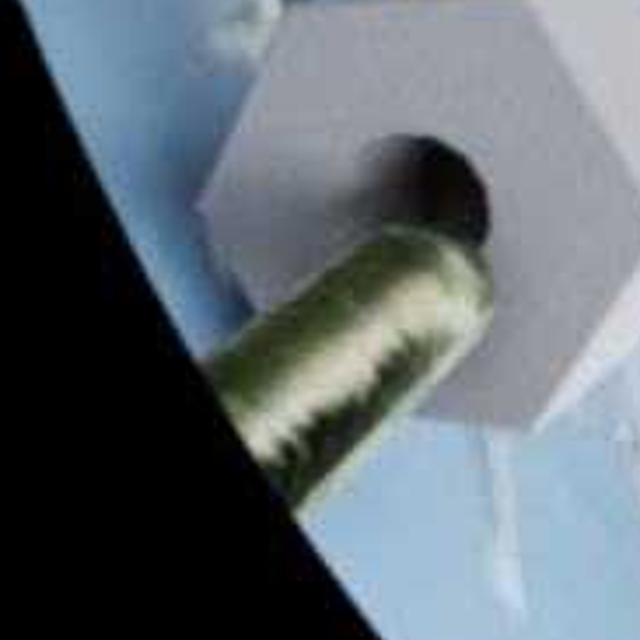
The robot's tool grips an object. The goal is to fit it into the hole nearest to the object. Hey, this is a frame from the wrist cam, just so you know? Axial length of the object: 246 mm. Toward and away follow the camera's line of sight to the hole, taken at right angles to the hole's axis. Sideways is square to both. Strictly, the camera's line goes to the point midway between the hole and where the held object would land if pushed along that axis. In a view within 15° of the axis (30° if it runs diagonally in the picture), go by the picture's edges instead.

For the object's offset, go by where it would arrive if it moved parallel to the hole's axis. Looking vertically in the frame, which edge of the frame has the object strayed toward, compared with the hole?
The bottom edge

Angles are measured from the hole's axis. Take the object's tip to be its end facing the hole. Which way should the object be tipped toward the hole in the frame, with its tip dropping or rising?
dropping
